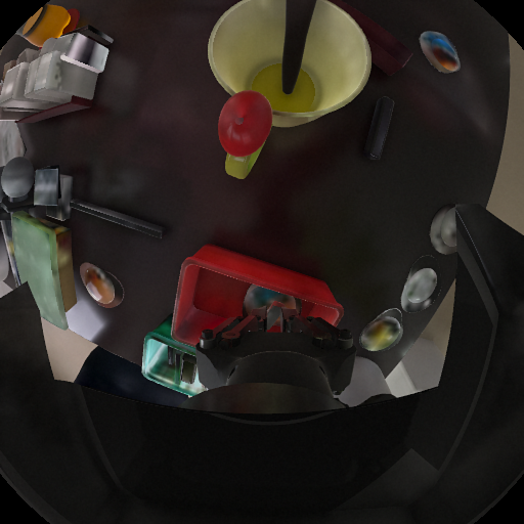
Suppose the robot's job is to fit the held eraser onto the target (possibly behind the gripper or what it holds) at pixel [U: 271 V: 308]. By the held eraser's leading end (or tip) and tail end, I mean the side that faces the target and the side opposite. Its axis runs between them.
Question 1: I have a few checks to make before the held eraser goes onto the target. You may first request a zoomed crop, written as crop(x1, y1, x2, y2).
crop(240, 240, 350, 350)
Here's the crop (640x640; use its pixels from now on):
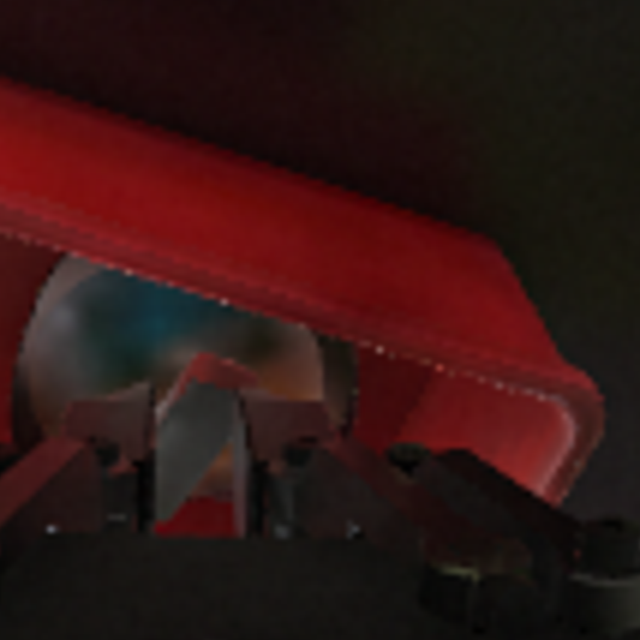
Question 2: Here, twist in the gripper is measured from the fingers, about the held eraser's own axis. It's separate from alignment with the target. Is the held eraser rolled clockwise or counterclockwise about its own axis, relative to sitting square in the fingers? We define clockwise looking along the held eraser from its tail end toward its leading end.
clockwise
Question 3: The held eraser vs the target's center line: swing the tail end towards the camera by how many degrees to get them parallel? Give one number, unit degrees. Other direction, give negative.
8
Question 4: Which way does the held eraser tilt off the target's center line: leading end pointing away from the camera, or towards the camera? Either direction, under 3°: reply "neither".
towards
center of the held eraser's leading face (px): (182, 423)
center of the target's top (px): (183, 394)
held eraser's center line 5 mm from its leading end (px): (182, 442)
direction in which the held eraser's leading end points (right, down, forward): [0.05, -0.51, 0.86]
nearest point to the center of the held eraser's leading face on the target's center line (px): (183, 421)
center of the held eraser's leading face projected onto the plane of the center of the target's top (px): (182, 395)
